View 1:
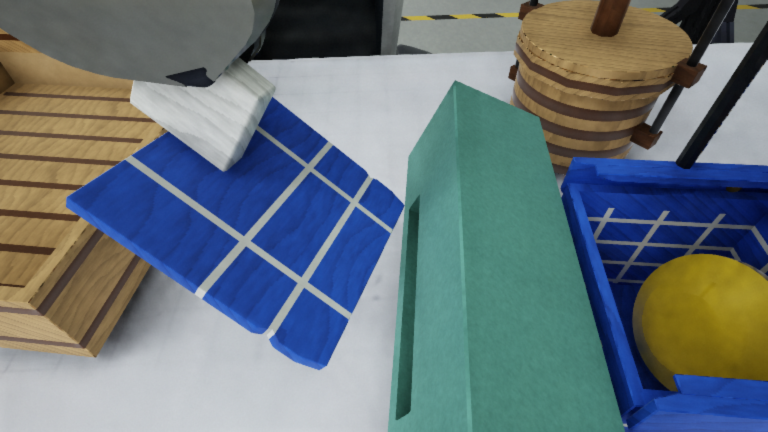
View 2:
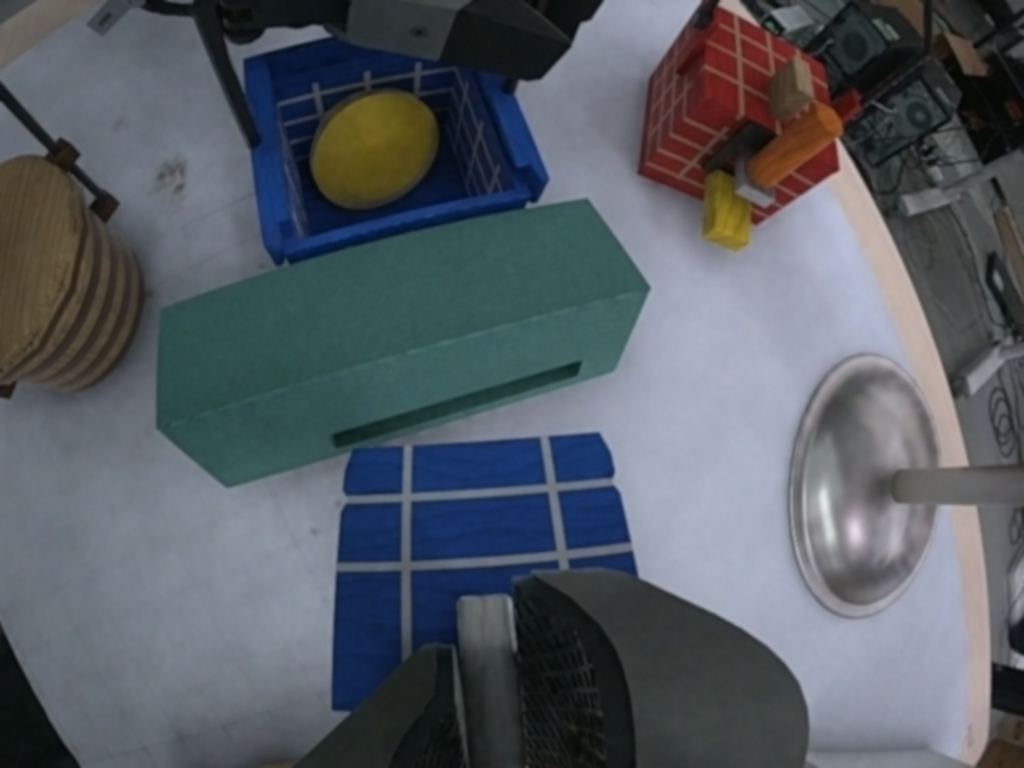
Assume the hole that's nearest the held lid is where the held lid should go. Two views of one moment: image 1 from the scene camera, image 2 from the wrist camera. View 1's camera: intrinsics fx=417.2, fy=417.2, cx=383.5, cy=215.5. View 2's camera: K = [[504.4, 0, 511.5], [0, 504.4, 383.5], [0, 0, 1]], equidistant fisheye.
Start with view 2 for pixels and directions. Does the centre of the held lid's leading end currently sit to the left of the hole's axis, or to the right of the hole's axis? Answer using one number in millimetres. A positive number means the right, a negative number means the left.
0.4
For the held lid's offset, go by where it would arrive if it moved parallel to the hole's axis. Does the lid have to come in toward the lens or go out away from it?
out
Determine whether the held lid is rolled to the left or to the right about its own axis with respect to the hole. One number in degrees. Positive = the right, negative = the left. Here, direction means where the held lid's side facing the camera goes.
-1
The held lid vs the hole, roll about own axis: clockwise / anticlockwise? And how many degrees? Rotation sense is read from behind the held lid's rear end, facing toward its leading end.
1° anticlockwise
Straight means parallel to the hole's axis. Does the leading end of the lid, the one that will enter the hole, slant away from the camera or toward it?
away
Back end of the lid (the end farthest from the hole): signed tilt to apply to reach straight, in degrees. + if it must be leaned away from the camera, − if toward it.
13°
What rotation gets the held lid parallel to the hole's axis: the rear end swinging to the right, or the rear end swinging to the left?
Right
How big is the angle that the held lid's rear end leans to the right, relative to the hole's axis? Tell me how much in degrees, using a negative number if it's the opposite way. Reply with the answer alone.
-14
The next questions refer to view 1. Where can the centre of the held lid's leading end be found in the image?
[370, 272]
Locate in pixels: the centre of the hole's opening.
[409, 288]
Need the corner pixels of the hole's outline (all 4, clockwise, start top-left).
[420, 193], [410, 412], [395, 421], [409, 208]
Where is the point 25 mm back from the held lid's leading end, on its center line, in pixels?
[302, 222]
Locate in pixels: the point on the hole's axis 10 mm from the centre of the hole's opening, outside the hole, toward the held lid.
[380, 279]
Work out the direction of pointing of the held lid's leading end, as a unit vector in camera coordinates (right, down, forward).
[0.78, 0.61, 0.16]
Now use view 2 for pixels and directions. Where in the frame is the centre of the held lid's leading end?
[476, 444]
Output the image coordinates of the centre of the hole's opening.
[459, 404]
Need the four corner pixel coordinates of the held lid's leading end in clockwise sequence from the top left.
[351, 447], [601, 430], [599, 438], [354, 455]
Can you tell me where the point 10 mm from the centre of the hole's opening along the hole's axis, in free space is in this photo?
[471, 434]
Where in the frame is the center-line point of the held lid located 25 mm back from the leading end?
[482, 530]
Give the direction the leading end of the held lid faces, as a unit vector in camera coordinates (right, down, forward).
[-0.09, -0.76, 0.64]
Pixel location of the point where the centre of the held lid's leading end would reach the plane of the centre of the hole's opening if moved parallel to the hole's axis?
[459, 400]
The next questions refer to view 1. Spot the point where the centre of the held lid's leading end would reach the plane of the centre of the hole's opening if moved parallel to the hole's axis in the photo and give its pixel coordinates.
[412, 285]
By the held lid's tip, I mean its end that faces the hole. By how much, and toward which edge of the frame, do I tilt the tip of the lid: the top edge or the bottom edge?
19° toward the top edge
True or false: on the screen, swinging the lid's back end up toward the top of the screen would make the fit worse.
True
